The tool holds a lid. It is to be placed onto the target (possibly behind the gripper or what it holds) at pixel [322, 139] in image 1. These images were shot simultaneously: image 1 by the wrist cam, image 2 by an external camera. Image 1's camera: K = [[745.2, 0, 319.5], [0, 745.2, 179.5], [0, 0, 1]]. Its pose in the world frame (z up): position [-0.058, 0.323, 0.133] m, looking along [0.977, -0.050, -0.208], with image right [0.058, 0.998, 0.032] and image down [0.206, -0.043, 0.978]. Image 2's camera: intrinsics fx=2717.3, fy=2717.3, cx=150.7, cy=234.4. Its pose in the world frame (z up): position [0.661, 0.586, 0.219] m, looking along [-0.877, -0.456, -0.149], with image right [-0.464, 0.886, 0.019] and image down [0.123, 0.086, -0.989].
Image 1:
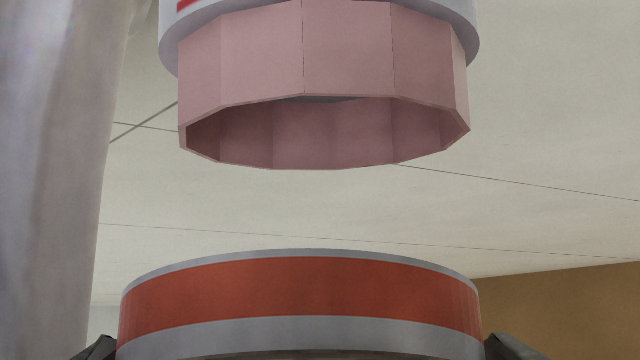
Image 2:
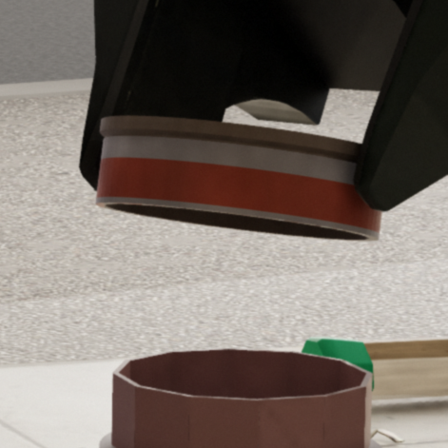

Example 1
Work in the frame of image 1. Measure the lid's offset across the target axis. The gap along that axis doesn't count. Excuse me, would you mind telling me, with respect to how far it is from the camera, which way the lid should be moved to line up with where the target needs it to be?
Farther from the camera

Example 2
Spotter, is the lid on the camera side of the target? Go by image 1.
Yes

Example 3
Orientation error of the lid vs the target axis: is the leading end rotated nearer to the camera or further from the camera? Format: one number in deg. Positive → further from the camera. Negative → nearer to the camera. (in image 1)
13

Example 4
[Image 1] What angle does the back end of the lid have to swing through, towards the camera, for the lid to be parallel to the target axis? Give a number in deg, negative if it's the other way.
-13

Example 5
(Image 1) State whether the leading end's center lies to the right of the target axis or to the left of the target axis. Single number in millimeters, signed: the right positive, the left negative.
-5

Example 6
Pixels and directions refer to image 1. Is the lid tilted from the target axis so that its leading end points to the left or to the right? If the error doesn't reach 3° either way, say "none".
none
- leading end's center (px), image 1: (301,306)
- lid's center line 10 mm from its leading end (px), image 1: (302,358)
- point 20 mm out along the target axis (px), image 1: (325,233)
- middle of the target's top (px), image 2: (243,372)
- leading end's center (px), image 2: (236,222)
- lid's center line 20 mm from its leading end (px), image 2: (247,138)
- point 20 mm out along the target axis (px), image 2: (245,288)
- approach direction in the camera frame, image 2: [-0.02, 0.99, 0.15]
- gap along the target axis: 35 mm
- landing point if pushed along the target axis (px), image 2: (233,366)
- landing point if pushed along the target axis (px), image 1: (296,134)

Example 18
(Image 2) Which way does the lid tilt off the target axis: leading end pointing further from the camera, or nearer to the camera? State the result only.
nearer

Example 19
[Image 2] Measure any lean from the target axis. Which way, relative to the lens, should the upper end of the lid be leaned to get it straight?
Toward the lens

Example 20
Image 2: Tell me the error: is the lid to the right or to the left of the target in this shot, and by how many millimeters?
To the left, 2 millimeters
